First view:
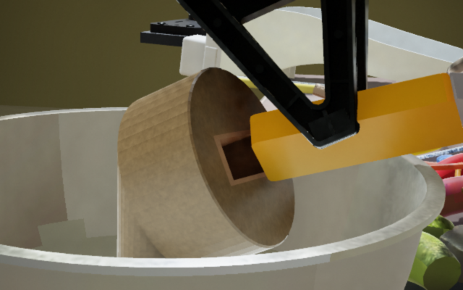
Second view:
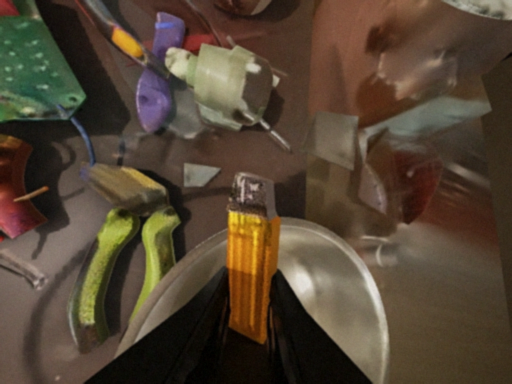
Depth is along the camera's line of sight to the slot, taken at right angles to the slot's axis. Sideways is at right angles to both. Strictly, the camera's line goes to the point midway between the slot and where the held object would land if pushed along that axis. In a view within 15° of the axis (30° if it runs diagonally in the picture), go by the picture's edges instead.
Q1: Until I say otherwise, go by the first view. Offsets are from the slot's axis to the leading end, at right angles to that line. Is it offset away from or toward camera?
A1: Away
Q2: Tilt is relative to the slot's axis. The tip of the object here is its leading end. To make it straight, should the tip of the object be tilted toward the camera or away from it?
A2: The tip should be tilted 12° away from the camera.
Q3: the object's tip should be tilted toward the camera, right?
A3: no
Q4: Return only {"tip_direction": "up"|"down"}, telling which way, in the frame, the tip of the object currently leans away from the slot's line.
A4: {"tip_direction": "up"}
